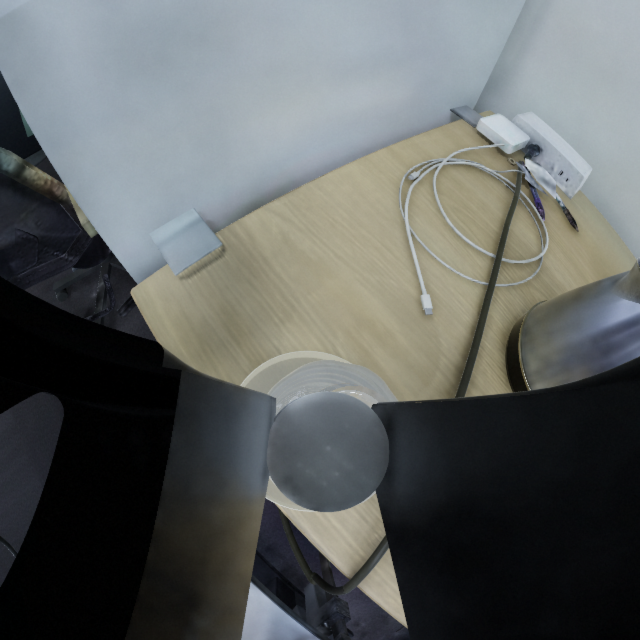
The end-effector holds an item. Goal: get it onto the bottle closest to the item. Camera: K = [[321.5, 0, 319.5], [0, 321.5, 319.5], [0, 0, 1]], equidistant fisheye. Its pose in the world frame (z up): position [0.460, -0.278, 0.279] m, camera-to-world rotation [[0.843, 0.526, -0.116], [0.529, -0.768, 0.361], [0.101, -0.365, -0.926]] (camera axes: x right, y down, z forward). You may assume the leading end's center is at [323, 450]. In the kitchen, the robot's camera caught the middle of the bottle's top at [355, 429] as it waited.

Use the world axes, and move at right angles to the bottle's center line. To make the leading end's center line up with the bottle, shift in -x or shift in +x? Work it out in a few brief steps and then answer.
Move right ≈ 9.5 mm, along [0.85, 0.53, 0.00]
Move down in the image ≈ -5.3 mm, along [0.53, -0.85, 0.00]
x: 9.5 × 0.85 + -5.3 × 0.53 = 5.3 mm
So: +x
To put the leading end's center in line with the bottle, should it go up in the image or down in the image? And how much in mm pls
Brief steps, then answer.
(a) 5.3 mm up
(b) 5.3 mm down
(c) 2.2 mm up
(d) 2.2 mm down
Leading end at [323, 450], bottle at [355, 429]
Gap along the axis ≈ 8.0 mm
Pushed straight on, it lands at [320, 449]
Its miss has a component of 19.3 px down in the image
Scale that way ≈ 3.62 px/mm
Offset = 19.3 / 3.62 = 5.3 mm
So: a
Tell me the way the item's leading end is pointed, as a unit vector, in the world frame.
[0.00, 0.01, -1.00]
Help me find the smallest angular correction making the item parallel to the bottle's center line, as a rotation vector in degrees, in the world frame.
[-1, 0, 0]
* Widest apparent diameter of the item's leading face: 117 px
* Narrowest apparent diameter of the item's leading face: 113 px
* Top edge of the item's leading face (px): [323, 393]
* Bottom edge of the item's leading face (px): [323, 507]
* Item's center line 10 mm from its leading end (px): [328, 452]
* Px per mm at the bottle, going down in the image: 3.6
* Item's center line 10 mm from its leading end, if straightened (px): [328, 451]
